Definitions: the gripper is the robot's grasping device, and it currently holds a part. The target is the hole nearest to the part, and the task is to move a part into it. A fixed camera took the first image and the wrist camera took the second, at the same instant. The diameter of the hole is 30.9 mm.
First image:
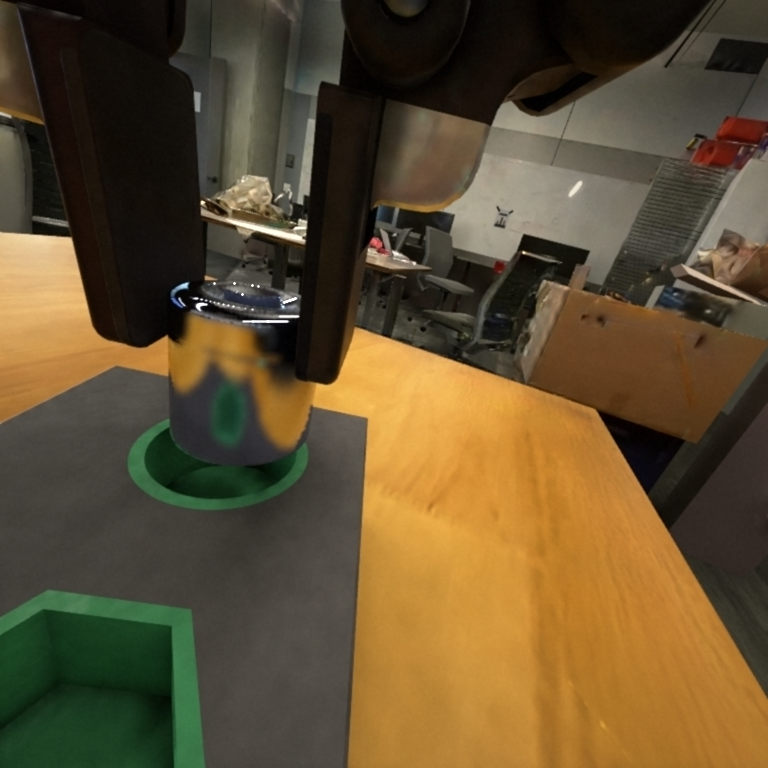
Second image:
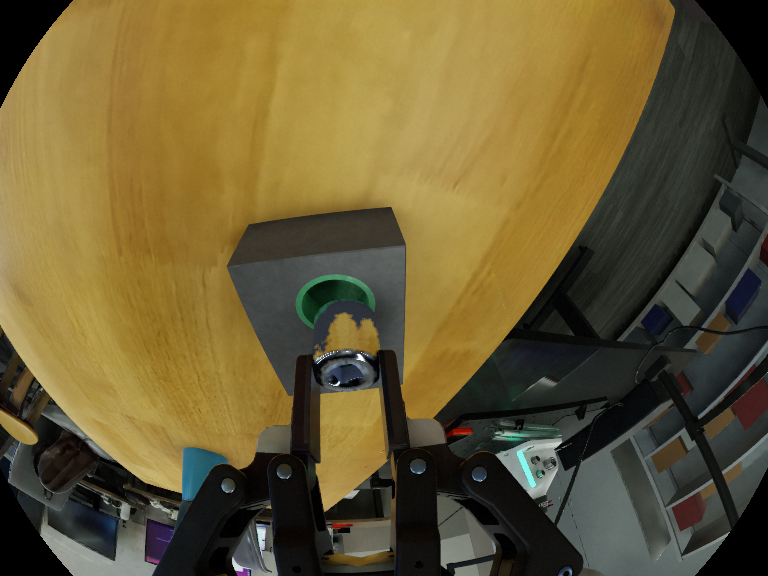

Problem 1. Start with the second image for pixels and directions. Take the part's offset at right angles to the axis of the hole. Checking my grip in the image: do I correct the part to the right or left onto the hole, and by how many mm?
Left, 4.1 mm
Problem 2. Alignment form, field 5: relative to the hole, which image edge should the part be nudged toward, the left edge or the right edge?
Left edge
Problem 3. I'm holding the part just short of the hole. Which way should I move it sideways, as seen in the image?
Left.
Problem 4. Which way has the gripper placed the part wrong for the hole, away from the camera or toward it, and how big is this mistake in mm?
Away from the camera, 1.5 mm.
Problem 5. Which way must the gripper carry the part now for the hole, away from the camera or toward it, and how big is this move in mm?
Toward the camera, 1.5 mm.
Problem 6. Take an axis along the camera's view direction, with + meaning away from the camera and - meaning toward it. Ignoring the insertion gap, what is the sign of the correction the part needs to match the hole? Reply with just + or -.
-
